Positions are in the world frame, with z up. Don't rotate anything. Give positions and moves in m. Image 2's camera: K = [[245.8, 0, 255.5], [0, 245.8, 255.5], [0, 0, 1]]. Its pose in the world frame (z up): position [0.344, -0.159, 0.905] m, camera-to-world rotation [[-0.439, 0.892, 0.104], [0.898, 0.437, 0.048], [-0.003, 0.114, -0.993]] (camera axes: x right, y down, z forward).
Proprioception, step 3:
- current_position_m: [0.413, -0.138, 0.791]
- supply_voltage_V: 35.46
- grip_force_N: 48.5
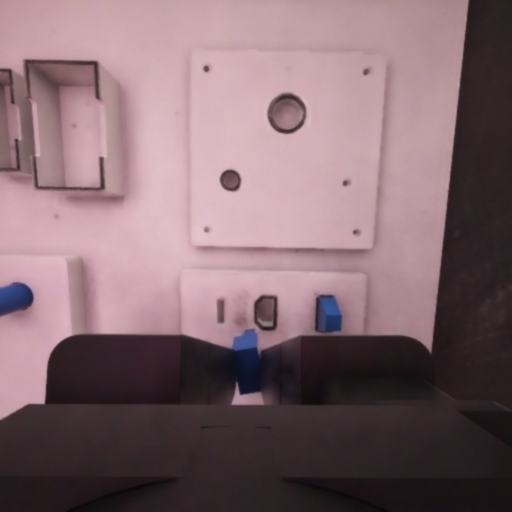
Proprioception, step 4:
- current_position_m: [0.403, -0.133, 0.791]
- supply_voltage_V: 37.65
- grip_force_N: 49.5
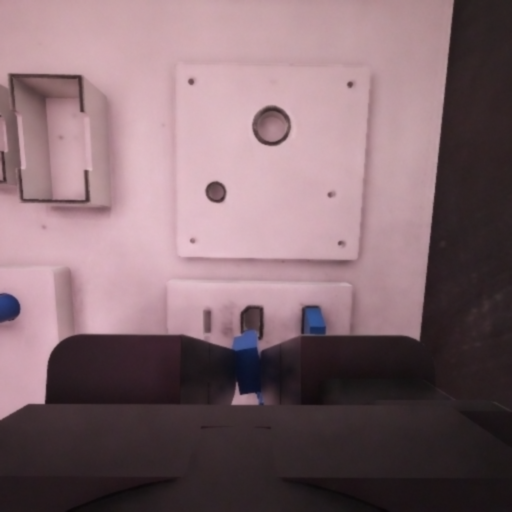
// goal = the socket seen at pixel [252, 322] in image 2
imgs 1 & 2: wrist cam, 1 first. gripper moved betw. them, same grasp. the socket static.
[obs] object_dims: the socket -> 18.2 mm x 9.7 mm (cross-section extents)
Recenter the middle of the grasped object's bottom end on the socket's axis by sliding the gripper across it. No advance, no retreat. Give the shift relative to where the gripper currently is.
[-0.004, -0.001, 0.000]
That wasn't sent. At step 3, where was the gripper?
[0.413, -0.138, 0.791]
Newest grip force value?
49.5 N
